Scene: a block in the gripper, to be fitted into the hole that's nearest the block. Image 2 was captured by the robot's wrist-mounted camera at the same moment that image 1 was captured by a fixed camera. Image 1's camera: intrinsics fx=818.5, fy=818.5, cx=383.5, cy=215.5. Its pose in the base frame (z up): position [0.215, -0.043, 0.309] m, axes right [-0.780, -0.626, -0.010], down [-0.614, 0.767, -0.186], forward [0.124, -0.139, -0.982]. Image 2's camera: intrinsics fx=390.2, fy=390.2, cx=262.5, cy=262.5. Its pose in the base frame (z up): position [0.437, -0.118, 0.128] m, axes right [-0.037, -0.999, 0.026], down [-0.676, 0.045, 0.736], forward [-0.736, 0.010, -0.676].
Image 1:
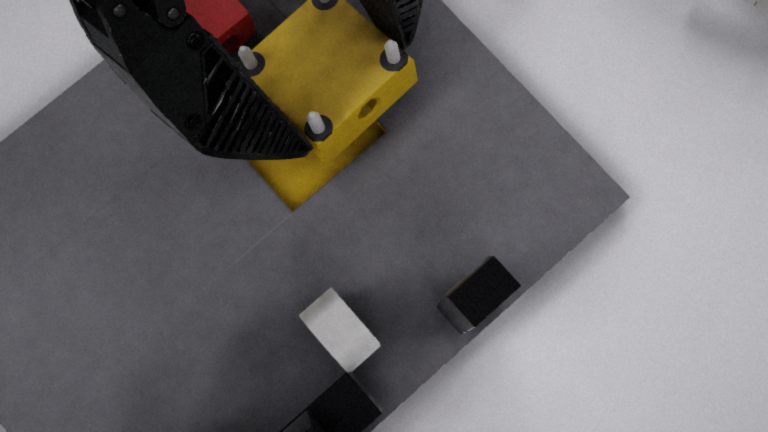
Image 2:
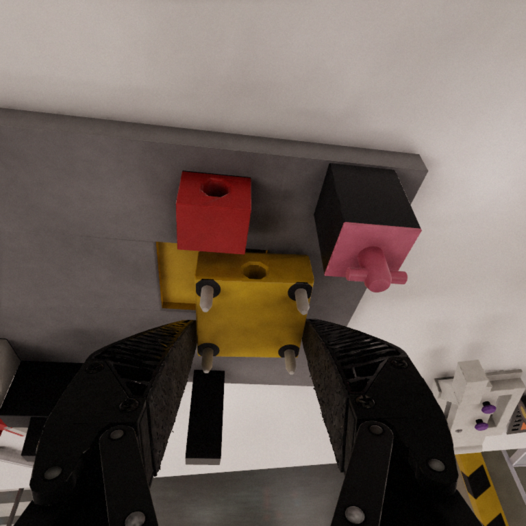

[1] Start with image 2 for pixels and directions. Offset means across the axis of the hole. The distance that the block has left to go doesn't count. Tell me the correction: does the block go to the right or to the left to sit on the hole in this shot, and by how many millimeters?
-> To the left, 18 millimeters
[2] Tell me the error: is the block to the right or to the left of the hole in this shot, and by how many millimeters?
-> To the right, 18 millimeters
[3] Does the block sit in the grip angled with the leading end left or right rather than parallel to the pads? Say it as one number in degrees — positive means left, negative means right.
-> 0.2
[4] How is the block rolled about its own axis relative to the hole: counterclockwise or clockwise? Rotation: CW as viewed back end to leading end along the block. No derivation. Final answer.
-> counterclockwise
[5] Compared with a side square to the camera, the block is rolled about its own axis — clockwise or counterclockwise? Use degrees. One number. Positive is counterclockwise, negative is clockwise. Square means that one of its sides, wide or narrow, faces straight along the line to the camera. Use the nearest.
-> -4.6
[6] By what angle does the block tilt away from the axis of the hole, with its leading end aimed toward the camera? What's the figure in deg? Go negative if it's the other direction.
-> -9.4
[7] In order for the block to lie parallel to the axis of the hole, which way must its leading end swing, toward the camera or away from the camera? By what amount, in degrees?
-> toward, 9.4 deg
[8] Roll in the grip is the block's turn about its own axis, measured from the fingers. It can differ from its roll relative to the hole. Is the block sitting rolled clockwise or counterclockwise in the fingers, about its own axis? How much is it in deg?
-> clockwise, 3.7 deg
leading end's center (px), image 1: (331, 85)
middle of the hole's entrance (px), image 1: (299, 125)
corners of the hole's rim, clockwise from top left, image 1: (210, 120), (306, 41), (389, 130), (291, 213)
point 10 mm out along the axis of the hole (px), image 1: (296, 117)
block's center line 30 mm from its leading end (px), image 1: (315, 45)
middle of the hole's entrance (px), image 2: (210, 283)
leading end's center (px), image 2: (250, 292)
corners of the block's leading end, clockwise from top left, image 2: (198, 249), (308, 253), (294, 327), (200, 325)
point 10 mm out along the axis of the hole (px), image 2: (209, 300)
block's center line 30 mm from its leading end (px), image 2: (252, 343)
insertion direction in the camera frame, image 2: [-0.03, -0.74, 0.68]
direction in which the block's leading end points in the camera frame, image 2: [-0.04, -0.62, 0.79]
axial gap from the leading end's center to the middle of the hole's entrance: 5 mm
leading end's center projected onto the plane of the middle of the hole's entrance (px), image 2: (250, 282)
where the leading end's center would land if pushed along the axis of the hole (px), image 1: (332, 90)
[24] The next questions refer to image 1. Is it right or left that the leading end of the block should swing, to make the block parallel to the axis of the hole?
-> left
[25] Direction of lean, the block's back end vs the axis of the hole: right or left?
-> left
